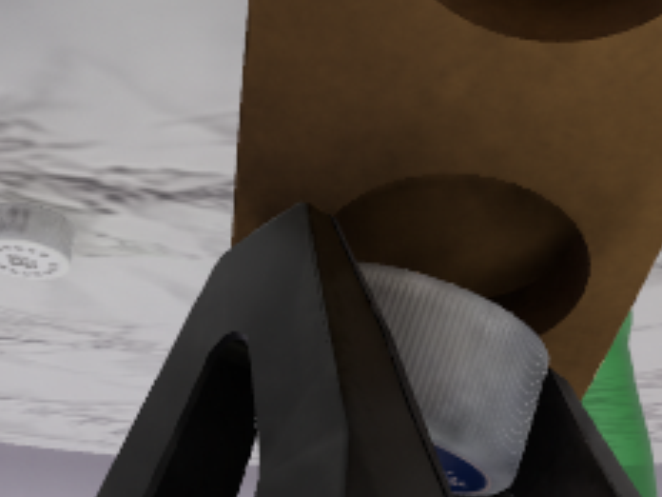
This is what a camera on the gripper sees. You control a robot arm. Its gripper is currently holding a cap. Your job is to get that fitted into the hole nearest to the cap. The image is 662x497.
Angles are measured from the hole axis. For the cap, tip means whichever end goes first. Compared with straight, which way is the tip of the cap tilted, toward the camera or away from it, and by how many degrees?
Toward the camera, 16°
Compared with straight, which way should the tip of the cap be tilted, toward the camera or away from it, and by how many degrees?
Away from the camera, 16°
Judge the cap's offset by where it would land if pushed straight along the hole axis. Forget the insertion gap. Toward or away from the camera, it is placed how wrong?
Too far away from the camera
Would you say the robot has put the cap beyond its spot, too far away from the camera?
Yes
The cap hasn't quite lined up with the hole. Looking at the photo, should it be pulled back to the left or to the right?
It should be pulled back to the right.
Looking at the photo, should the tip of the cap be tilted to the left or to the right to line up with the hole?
To the left.
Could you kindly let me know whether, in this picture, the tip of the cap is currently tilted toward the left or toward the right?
The tip is tilted toward the right.
